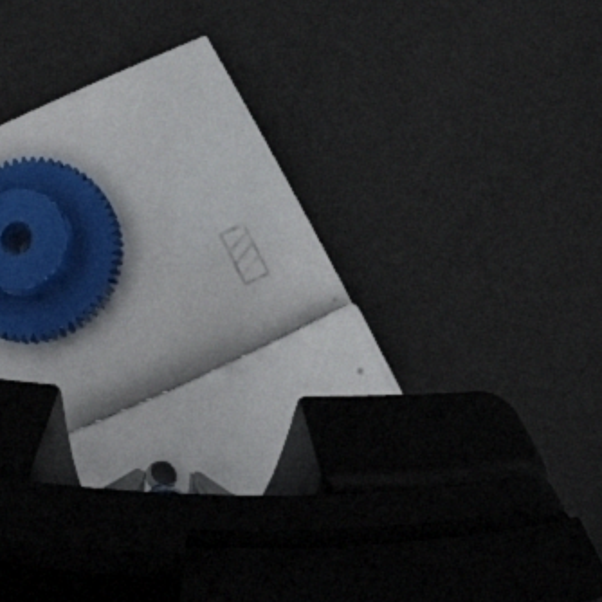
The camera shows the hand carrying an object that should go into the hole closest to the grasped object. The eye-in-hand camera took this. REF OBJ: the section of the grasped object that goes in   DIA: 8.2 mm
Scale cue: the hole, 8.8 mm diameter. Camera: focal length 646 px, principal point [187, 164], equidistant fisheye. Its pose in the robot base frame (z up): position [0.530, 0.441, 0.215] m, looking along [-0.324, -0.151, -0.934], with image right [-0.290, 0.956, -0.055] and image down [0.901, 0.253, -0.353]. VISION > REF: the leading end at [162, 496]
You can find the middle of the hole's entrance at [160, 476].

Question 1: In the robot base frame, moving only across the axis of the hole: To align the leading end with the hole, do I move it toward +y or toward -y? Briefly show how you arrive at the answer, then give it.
Move to the right ≈ -1.4 mm, along [-0.29, 0.96, 0.00]
Move toward the bottom of the picture ≈ -4.9 mm, along [0.96, 0.29, 0.00]
y: -1.4 × 0.96 + -4.9 × 0.29 = -2.8 mm
So: -y

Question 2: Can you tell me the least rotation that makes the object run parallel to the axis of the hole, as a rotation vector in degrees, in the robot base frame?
[6, 2, 0]

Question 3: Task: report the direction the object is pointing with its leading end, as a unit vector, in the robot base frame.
[0.04, -0.11, -0.99]

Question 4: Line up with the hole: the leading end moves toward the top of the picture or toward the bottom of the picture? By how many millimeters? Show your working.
Leading end at [162, 496], hole at [160, 476]
Gap along the axis ≈ 9.5 mm
Pushed straight in, it lands at [165, 492]
Its miss has a component of 16.1 px toward the bottom of the picture
Scale that way ≈ 3.25 px/mm
Offset = 16.1 / 3.25 = 5.0 mm
So: up, 5.0 mm

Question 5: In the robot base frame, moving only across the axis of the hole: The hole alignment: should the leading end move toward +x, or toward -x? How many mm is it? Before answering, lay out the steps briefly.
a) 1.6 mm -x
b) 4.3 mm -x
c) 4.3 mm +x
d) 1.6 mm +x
Move to the right ≈ -1.4 mm, along [-0.29, 0.96, 0.00]
Move toward the bottom of the picture ≈ -4.9 mm, along [0.96, 0.29, 0.00]
x: -1.4 × -0.29 + -4.9 × 0.96 = -4.3 mm
So: b
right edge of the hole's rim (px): [176, 476]
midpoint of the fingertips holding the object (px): [164, 483]
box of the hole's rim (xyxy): [145, 461, 176, 490]
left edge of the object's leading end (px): [147, 496]
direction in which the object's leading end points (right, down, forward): [-0.06, 0.36, 0.93]
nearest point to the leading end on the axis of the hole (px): [157, 479]
